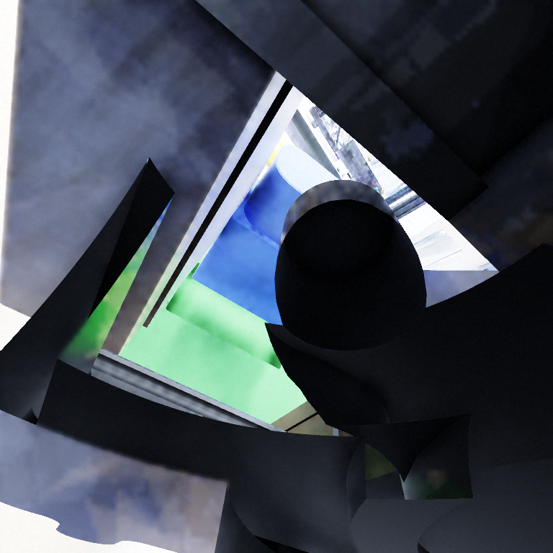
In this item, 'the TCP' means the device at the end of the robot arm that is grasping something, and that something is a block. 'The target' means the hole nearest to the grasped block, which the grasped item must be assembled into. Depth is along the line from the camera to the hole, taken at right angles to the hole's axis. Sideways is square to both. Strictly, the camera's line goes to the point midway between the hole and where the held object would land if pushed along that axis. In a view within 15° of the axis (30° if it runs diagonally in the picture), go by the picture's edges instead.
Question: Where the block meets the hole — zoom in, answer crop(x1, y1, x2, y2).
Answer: crop(120, 210, 350, 440)
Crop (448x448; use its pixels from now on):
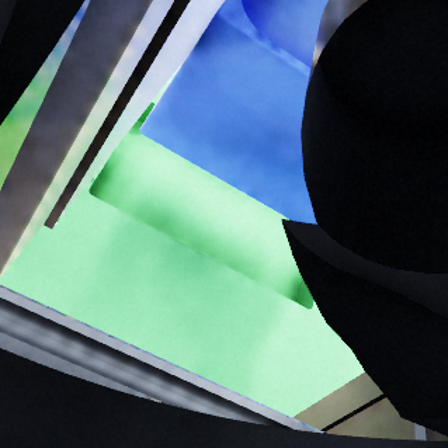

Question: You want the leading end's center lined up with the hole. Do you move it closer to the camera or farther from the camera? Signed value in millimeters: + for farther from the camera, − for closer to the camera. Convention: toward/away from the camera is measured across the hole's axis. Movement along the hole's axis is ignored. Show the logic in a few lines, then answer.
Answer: Leading end at (278, 155), hole at (227, 202)
Gap along the axis ≈ 25.8 mm
Pushed straight in, it lands at (231, 199)
Its miss has a component of 5.3 px farther from the camera
Scale that way ≈ 2.9 px/mm
Offset = 5.3 / 2.9 = 1.8 mm
Answer: -1.8

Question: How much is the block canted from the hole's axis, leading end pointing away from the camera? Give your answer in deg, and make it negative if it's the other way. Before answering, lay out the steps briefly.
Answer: If it were straight, the block would be seen about 44° from end-on
It's seen about 45° from end-on
Its back end leans 45 - 44 = 1° farther from the camera, so its leading end points closer to the camera
Answer: -1

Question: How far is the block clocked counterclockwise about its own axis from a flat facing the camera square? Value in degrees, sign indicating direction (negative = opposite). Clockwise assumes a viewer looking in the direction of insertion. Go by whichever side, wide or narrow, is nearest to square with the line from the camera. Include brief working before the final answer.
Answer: Across its leading end, its midline runs from (166, 86) to (378, 216)
Square to the camera, that would run from (190, 63) to (367, 247)
So it's rolled about 20° counterclockwise
Answer: 20

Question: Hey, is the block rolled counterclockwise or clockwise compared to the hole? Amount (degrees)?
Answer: 0 degrees

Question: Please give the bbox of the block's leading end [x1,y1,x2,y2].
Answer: [137, 48, 383, 267]

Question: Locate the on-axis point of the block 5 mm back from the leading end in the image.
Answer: (289, 145)

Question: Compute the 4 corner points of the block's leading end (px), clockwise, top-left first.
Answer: (190, 48), (383, 172), (371, 267), (137, 132)

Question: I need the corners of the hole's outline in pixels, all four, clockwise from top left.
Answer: (146, 98), (333, 210), (311, 311), (86, 192)

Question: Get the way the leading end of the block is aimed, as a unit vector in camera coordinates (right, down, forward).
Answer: [-0.55, 0.53, 0.65]

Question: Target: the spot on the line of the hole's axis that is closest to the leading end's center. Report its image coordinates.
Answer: (274, 158)
